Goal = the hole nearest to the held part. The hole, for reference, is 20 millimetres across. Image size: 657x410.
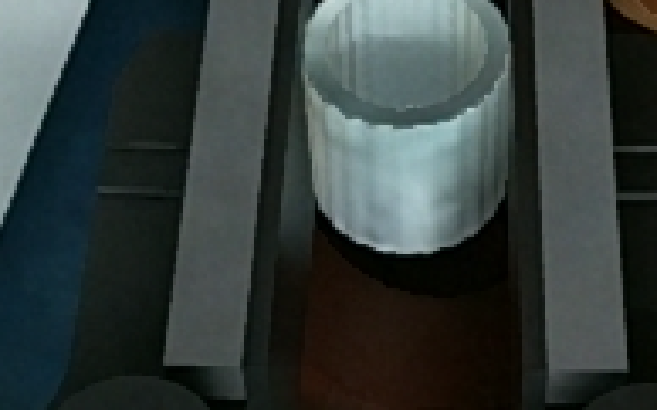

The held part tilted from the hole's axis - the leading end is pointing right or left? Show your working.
Leading end at (409, 178)
10 mm back along its center line: (407, 100)
If it were straight, that would be at (436, 102)
The difference has a component of 28.2 px left
At about 13.12 px/mm, that's 28.2 / 13.12 = 2.1 mm
Its rear end leans asin(2.1 / 10) = 12° that way, so its leading end points right
Final answer: right
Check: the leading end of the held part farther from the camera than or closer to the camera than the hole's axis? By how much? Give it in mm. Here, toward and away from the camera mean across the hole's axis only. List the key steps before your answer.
Leading end at (409, 178), hole at (426, 193)
Gap along the axis ≈ 5.5 mm
Pushed straight in, it lands at (396, 216)
Its miss has a component of 31.9 px closer to the camera
Scale that way ≈ 9.73 px/mm
Offset = 31.9 / 9.73 = 3.3 mm
Final answer: closer, 3.3 mm
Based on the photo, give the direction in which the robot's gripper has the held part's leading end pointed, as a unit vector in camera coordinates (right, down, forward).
[0.04, 0.64, 0.77]
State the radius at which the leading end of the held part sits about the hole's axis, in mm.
3.7 mm
